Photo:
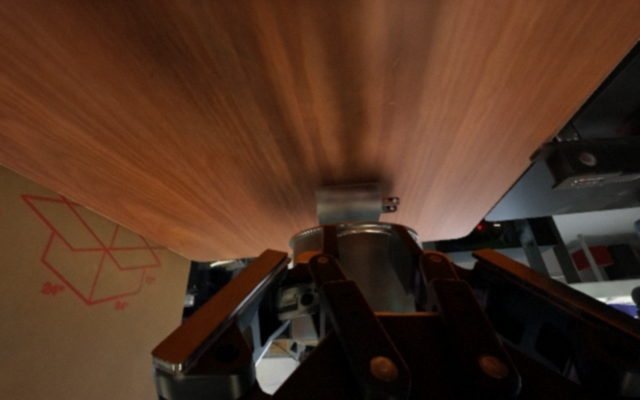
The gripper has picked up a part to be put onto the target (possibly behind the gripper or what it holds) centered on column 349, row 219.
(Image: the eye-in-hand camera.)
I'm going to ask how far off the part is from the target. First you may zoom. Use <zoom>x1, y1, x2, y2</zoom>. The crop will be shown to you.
<zoom>220, 120, 450, 350</zoom>
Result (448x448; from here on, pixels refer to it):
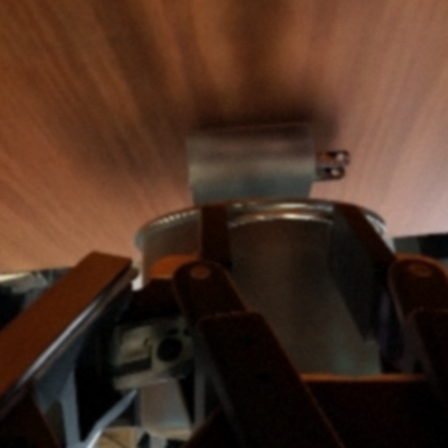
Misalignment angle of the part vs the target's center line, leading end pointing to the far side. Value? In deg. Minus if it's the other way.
-4
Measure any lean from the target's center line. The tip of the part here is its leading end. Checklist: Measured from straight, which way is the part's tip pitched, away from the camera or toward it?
The tip is pitched 4° toward the camera.
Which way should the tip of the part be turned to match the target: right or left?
Left
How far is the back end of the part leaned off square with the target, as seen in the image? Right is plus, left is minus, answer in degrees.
-2°
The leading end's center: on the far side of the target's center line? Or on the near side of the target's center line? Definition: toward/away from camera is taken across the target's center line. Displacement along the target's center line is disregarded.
Far side
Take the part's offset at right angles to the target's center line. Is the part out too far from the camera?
Yes
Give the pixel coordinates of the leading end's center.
(257, 236)
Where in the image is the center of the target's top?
(251, 194)
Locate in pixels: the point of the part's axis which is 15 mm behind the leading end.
(259, 274)
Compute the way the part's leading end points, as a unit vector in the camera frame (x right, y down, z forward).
[-0.03, -0.92, 0.39]
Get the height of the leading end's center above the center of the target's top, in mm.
15.3
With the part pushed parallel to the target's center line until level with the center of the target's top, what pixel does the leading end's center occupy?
(253, 200)
